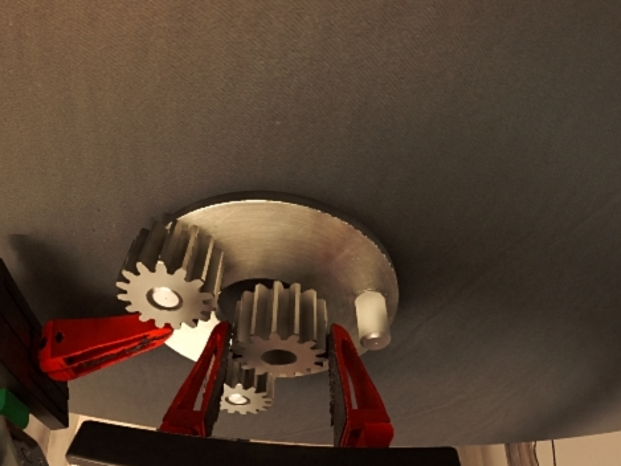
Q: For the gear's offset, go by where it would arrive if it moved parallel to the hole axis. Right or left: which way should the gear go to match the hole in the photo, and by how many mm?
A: Left, 9 mm
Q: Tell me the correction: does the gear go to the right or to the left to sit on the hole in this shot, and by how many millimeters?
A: To the left, 9 millimeters
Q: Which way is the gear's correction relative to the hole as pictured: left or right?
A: Left
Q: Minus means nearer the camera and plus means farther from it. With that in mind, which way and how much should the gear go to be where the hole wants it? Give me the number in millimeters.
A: +15 mm
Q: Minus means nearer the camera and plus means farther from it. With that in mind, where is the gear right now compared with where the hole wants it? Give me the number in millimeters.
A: -15 mm
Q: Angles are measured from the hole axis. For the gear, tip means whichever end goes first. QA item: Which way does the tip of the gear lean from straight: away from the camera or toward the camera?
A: The tip leans 4° toward the camera.
